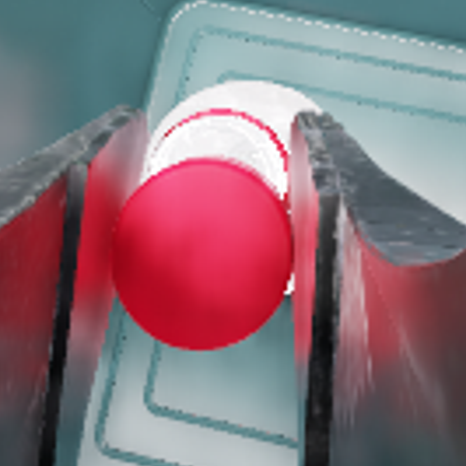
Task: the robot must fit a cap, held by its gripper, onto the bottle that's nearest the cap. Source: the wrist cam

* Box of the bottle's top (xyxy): [147, 117, 272, 247]
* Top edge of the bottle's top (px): (211, 116)
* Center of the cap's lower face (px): (209, 241)

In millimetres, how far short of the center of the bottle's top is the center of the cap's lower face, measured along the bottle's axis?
Unclear when looking along the axis: probably 0 to 7 mm. A look from the side would help.
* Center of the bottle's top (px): (209, 180)
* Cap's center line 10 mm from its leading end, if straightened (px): (200, 244)
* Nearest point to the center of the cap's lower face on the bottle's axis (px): (206, 180)
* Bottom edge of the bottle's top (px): (207, 248)

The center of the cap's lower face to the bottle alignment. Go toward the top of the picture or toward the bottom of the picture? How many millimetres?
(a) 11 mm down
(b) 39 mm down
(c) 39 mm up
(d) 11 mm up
d

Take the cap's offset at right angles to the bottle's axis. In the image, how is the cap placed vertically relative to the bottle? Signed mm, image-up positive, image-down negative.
-11 mm
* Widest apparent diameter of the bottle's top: 132 px
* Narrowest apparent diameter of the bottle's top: 125 px
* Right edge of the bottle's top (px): (273, 180)

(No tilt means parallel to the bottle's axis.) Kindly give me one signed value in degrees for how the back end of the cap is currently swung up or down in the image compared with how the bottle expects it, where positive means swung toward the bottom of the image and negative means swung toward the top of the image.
+5°

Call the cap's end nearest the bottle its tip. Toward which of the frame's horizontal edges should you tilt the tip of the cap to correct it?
Toward the bottom edge
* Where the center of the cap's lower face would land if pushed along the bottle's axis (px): (212, 240)
